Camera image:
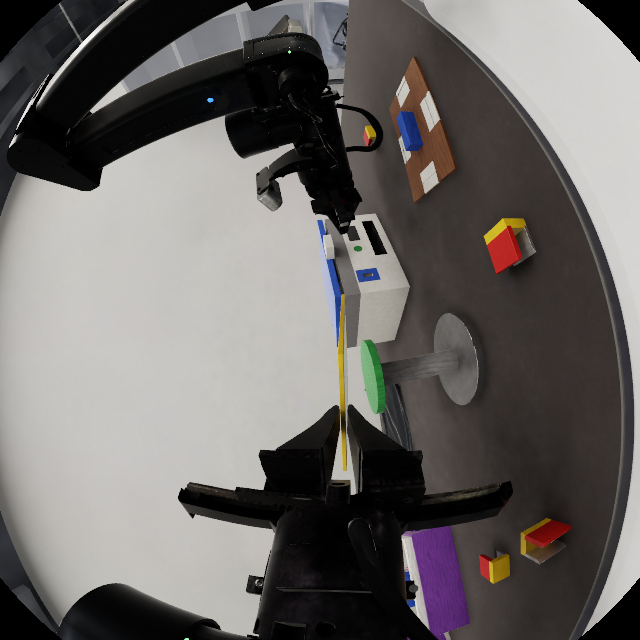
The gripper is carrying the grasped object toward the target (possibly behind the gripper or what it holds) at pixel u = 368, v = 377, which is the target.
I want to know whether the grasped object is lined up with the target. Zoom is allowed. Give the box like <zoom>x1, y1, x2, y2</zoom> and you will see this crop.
<zoom>160, 250, 440, 530</zoom>
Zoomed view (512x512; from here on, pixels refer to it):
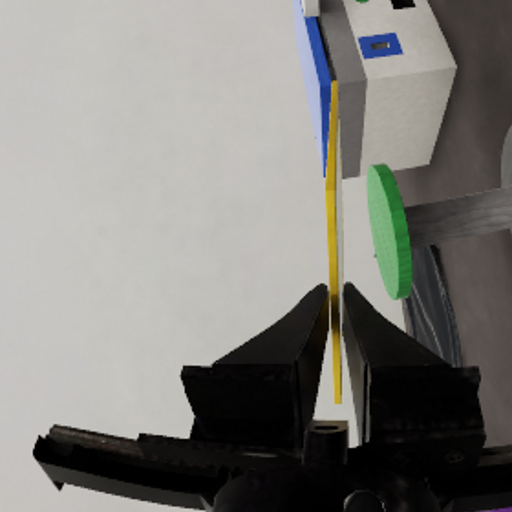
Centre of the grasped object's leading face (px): [340, 222]
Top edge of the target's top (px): [369, 165]
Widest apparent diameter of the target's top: 136 px
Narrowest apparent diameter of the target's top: 22 px
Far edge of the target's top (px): [371, 233]
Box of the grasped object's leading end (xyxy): [334, 80, 343, 404]
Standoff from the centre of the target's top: 21.5 mm
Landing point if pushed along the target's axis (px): [383, 214]
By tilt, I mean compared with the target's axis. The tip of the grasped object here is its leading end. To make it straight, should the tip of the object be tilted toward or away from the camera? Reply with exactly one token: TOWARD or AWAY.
AWAY
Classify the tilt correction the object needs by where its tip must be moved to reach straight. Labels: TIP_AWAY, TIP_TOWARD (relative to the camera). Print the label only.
TIP_AWAY
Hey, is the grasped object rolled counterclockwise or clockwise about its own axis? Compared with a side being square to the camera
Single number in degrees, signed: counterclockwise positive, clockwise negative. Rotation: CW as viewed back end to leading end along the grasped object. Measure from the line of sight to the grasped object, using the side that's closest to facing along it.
-30.1
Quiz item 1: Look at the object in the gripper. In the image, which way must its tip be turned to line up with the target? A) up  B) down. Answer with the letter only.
A
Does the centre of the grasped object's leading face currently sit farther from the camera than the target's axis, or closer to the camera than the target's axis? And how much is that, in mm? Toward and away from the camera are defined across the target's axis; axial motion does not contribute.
Unclear from this view: somewhere between 23.0 mm closer and 2.0 mm farther. A closer look or another angle would help.
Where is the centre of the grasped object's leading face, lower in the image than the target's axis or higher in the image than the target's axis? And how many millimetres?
Higher, 9.0 mm
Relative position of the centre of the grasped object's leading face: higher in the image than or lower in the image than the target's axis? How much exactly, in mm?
Higher, 9.0 mm
